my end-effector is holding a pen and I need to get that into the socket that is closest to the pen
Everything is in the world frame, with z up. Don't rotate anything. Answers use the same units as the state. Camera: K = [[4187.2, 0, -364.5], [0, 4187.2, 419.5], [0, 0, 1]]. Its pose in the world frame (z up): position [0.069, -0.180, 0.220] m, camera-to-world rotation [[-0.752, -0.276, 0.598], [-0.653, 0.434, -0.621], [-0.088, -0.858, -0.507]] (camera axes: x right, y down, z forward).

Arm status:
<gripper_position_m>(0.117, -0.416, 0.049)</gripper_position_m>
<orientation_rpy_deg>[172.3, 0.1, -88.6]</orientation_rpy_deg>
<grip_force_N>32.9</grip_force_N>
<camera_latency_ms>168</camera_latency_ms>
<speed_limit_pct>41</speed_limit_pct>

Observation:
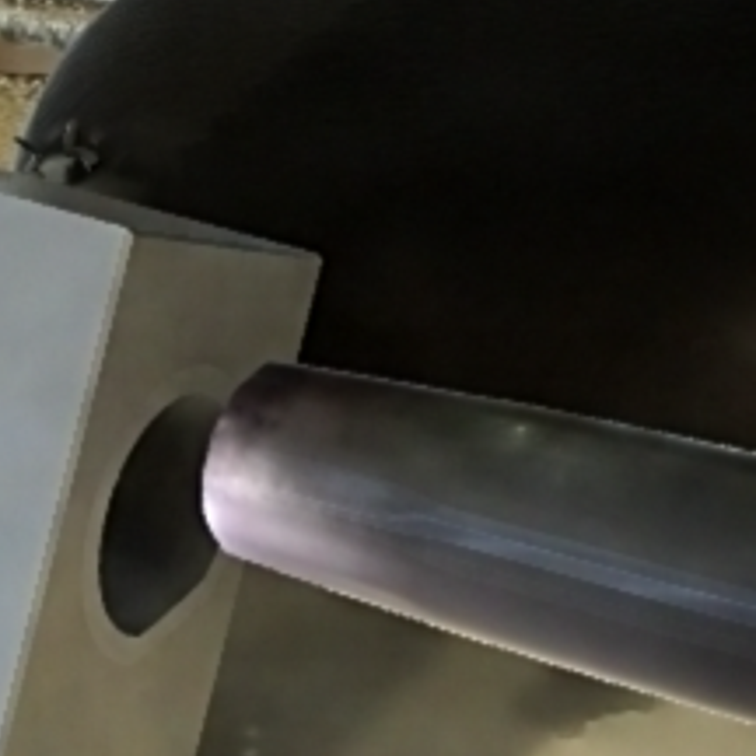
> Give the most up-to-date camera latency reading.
168 ms

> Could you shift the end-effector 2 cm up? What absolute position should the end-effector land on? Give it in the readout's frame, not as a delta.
(0.117, -0.416, 0.069)
